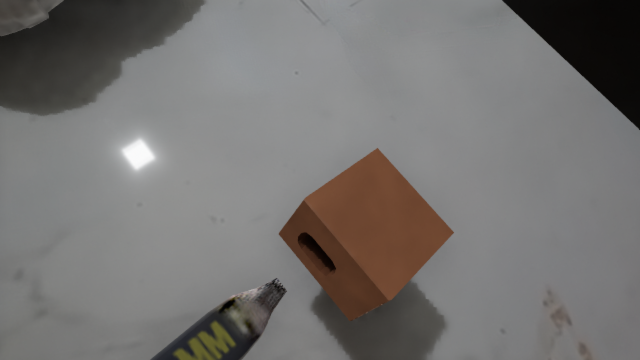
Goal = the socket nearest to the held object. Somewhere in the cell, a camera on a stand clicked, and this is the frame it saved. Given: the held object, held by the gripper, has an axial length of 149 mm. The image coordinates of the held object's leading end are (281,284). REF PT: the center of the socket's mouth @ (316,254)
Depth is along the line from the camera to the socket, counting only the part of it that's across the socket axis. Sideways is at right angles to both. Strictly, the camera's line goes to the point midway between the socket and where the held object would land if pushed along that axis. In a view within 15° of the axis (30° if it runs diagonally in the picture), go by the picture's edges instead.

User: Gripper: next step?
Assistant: Tilt the held object's back end 2.0° closer to the camera, pivoting on its leading end. Then push it straight in.
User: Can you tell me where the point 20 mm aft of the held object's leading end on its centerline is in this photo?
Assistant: (220,337)
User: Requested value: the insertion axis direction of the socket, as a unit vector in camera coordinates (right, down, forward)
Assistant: [0.67, -0.45, 0.59]
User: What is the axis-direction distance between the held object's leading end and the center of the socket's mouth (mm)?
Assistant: 14.0 mm
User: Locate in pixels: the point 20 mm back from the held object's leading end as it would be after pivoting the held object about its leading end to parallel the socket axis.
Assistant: (219,335)
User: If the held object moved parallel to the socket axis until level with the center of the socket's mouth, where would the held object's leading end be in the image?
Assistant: (317,255)
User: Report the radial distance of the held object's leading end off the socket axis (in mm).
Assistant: 0.4 mm
